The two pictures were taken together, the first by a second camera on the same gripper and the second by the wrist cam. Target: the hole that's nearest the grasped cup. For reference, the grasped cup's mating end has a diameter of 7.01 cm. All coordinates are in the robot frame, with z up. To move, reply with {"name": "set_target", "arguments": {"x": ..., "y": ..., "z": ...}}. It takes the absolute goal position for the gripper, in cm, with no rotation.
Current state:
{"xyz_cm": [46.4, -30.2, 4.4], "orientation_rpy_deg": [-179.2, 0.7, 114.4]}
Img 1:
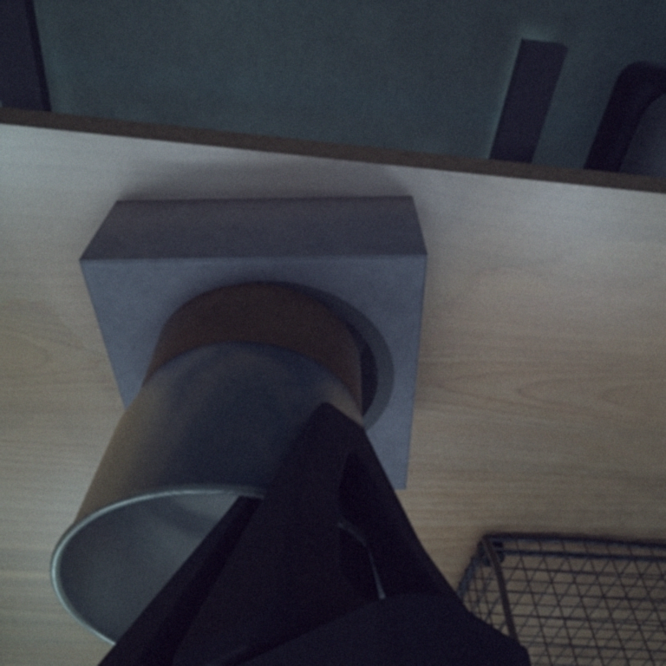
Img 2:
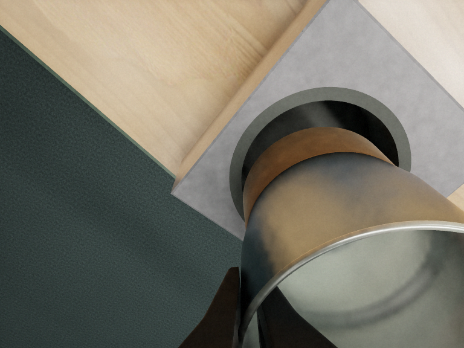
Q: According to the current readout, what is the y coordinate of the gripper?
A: -30.2 cm
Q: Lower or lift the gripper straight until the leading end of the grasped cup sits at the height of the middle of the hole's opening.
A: {"name": "set_target", "arguments": {"x": 46.4, "y": -30.2, "z": 4.3}}
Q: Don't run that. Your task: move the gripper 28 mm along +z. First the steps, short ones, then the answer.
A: Now at [46.4, -30.2, 4.4]
Move by [0.0, 0.0, 2.8]
x: 46.4 + 0.0 = 46.4
y: -30.2 + 0.0 = -30.2
z: 4.4 + 2.8 = 7.2
So: {"name": "set_target", "arguments": {"x": 46.4, "y": -30.2, "z": 7.2}}
